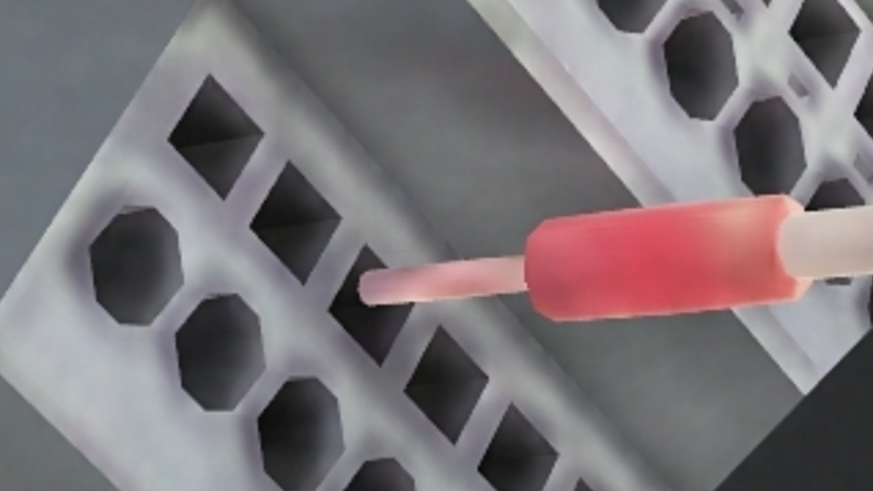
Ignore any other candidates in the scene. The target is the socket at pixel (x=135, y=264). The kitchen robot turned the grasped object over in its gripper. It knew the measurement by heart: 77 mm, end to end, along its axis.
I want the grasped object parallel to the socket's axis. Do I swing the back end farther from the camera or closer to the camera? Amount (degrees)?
Closer, 4°
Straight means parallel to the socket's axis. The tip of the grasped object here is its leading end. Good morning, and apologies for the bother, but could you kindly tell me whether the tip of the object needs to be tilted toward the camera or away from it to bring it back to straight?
Away
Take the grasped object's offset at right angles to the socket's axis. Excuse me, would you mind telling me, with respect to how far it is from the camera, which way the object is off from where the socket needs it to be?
Too far from the camera
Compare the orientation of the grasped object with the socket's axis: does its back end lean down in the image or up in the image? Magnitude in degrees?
Up, 3°
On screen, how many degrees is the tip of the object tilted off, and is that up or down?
3°, down
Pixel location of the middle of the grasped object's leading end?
(367, 290)
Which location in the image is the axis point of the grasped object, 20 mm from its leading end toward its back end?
(775, 193)
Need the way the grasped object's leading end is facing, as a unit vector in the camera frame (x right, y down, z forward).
[-0.77, 0.27, 0.58]
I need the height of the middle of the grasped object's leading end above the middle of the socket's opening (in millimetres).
1.6 mm
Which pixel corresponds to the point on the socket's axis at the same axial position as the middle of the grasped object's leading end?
(162, 259)
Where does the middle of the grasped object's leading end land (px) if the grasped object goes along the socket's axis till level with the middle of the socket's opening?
(340, 294)
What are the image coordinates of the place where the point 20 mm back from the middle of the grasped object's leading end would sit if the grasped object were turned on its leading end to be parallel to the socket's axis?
(757, 231)
